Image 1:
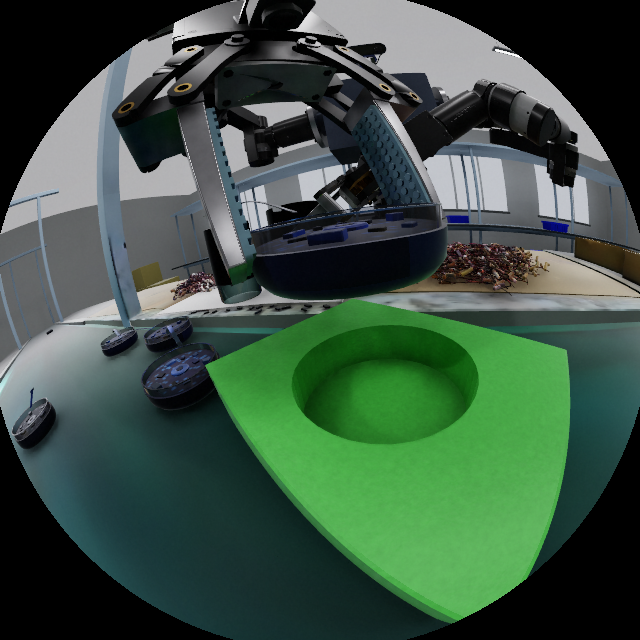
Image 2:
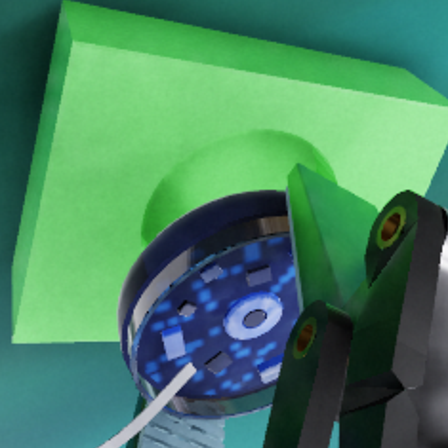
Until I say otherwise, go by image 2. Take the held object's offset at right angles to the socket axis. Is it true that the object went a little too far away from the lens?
No

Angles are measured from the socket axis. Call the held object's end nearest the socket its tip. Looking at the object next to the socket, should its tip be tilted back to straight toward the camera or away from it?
Its tip should be tilted back away from the camera.

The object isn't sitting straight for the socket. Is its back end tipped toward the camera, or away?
Away

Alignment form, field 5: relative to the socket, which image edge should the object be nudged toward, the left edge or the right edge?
Right edge

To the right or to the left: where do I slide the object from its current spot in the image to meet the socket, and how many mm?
To the right, 9.7 mm

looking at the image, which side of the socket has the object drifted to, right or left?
left
